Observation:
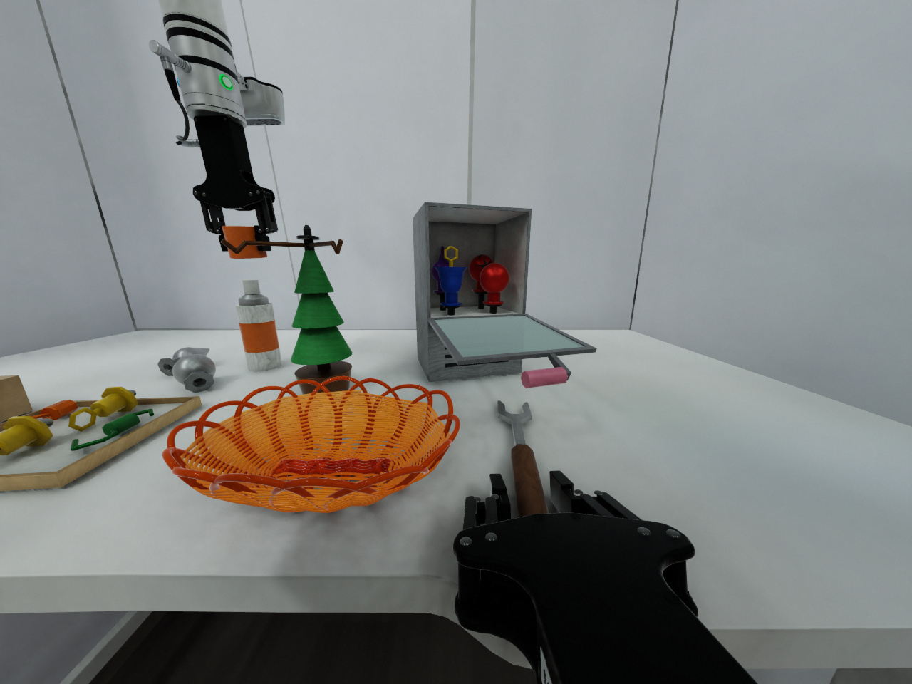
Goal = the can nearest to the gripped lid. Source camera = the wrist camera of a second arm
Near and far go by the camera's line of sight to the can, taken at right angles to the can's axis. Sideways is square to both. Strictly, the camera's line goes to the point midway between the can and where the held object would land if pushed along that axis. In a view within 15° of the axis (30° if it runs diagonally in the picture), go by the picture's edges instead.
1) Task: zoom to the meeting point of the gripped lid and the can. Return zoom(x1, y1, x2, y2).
zoom(200, 210, 300, 310)
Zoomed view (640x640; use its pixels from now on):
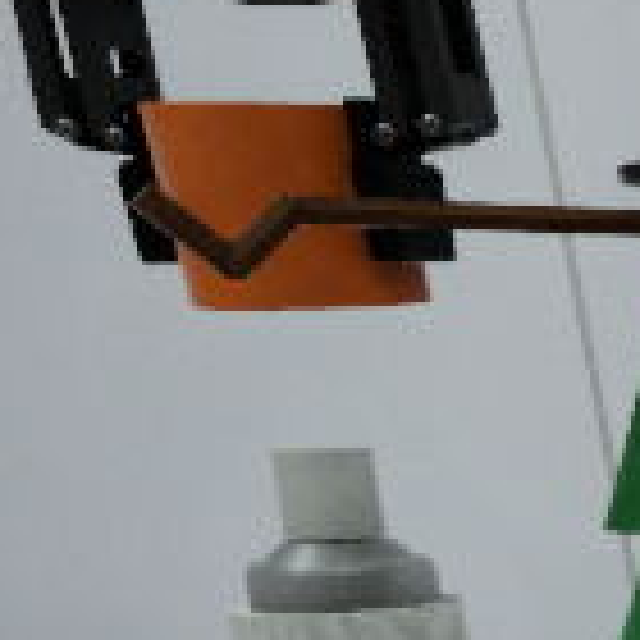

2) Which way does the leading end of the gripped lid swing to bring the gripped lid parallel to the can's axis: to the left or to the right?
left

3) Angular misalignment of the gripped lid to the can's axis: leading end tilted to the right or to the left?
right

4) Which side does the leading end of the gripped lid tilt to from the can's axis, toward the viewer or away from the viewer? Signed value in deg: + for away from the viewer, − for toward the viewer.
5

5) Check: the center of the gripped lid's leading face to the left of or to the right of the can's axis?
right

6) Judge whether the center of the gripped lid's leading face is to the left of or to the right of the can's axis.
right

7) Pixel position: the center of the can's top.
[321, 447]

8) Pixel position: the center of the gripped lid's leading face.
[316, 304]

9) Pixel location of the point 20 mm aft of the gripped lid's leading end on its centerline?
[293, 206]

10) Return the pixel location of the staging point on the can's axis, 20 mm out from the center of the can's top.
[304, 352]

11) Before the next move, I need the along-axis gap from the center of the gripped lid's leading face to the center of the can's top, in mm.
30.2

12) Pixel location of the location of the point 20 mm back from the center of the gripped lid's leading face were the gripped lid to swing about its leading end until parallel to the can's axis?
[299, 206]

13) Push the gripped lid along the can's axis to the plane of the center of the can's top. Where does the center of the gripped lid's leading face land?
[341, 446]

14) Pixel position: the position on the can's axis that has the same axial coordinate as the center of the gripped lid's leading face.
[295, 302]
